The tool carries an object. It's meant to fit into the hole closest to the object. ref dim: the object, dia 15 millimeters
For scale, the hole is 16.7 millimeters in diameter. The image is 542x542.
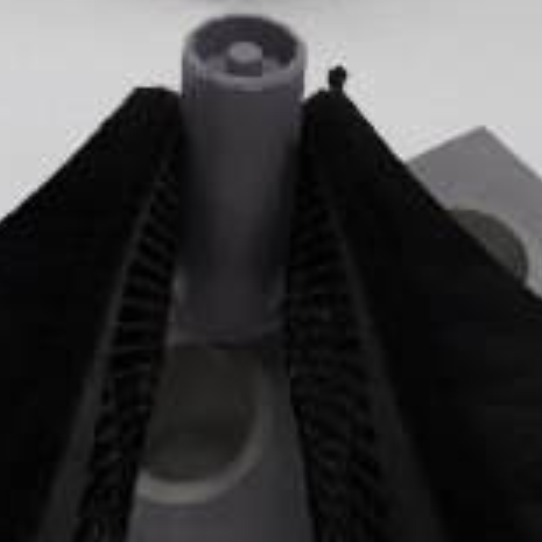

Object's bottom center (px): (229, 289)
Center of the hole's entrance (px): (186, 408)
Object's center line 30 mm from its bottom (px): (241, 96)
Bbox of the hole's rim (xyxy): [116, 342, 256, 483]
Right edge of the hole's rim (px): (256, 396)
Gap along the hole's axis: 9 mm
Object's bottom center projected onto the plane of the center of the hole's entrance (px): (232, 334)

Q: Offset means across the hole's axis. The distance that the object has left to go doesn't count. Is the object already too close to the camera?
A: No

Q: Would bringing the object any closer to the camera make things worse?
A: No

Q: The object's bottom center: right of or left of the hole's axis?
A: Right

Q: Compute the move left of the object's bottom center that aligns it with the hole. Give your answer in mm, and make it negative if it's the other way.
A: 7

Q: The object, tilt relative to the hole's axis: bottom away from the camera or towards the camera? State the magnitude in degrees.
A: Towards, 3 degrees

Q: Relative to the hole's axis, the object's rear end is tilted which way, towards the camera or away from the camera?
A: Away

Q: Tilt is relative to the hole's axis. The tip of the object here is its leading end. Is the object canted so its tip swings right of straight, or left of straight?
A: Left

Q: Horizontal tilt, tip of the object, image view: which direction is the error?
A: Left
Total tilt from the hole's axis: 6 degrees
